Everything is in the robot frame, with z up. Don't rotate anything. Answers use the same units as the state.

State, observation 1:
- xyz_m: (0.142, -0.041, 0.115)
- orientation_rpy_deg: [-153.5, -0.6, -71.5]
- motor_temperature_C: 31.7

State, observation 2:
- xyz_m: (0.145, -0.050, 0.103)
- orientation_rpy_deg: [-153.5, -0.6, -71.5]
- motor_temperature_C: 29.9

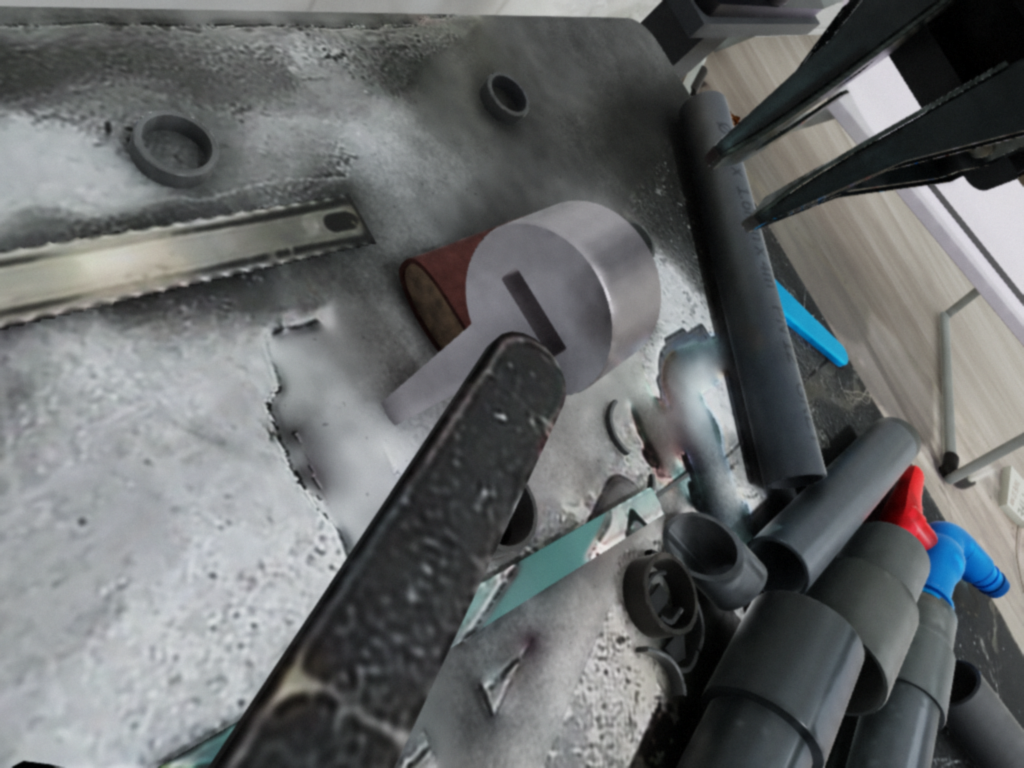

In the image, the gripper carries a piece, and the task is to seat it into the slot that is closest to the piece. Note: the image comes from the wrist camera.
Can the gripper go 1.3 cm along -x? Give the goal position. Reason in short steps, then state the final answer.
Now at (0.145, -0.050, 0.103)
Move by (-0.013, 0.000, 0.000)
x: 0.145 - 0.013 = 0.132
y: -0.050 + 0.000 = -0.050
z: 0.103 + 0.000 = 0.103
Answer: (0.132, -0.050, 0.103)

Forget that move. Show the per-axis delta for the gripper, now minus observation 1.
(0.003, -0.009, -0.012)
